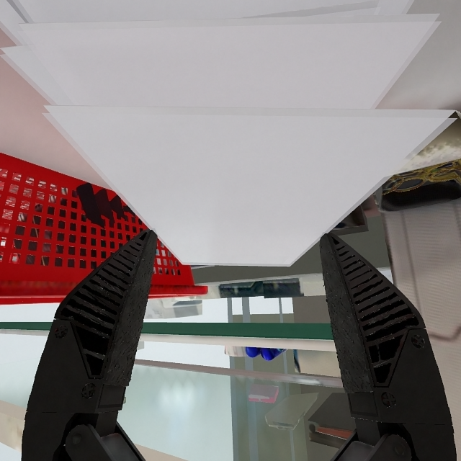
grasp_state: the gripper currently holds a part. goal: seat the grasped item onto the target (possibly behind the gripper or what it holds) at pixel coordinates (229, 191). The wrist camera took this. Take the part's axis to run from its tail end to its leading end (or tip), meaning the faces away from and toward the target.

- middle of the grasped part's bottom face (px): (238, 231)
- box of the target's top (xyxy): [13, 19, 444, 234]
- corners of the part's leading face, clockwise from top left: (43, 104), (455, 109), (289, 264), (182, 262)
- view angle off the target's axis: 67°
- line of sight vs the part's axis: 72°
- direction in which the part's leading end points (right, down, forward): [0.02, -0.95, 0.30]
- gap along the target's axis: 20.1 mm
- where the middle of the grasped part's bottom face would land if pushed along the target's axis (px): (236, 194)

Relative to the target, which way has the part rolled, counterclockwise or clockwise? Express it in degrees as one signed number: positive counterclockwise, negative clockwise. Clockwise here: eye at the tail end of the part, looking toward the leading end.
1

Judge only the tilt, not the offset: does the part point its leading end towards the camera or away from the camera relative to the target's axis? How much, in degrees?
away, 3°

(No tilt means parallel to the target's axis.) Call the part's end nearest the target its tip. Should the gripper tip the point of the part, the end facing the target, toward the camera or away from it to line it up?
Toward the camera

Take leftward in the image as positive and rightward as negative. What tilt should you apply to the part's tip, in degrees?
4°

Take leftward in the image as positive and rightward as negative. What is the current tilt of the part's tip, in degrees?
-4°

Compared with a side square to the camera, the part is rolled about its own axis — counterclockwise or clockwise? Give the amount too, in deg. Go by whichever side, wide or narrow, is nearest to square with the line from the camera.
clockwise, 1°

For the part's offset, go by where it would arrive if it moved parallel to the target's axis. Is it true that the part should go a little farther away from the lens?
No

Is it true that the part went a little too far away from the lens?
Yes
